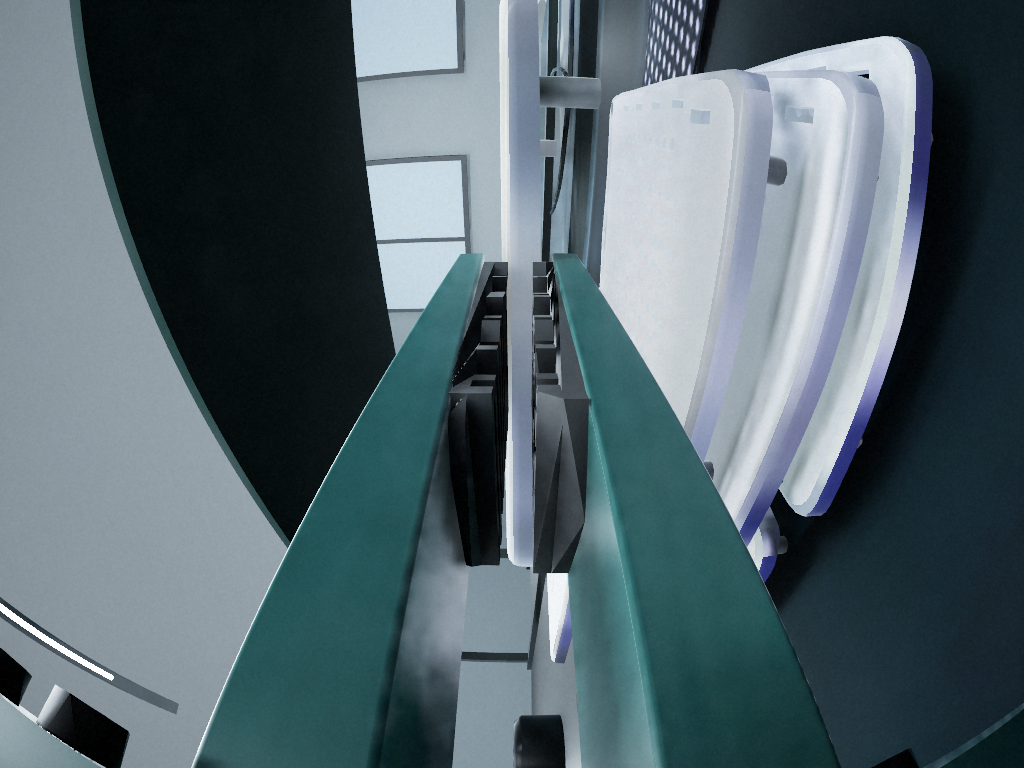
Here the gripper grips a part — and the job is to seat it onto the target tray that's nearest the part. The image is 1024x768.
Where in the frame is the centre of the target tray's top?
(634, 272)

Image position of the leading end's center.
(569, 271)

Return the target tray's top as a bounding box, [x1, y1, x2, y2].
[592, 64, 748, 557]

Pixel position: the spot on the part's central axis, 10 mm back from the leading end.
(534, 271)

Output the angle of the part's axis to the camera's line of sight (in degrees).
83

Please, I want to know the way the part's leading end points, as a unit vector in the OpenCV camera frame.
[1.00, -0.01, 0.00]

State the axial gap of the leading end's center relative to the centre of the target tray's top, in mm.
21.3

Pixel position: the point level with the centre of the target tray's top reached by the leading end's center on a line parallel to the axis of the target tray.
(643, 273)

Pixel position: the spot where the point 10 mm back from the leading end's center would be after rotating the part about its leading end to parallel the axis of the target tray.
(534, 270)

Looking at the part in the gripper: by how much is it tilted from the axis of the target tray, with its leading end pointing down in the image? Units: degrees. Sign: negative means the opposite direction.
-1

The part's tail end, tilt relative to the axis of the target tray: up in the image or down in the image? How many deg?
1° down

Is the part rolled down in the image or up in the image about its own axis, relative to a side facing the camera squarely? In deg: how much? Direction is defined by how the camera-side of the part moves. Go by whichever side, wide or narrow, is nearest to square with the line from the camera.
8° down

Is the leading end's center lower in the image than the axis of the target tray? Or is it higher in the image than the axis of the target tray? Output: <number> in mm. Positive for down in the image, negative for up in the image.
0.4

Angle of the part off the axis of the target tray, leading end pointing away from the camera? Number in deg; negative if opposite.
1

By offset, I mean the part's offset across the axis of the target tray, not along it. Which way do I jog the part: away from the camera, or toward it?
away

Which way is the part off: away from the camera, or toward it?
toward

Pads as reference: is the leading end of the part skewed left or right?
right
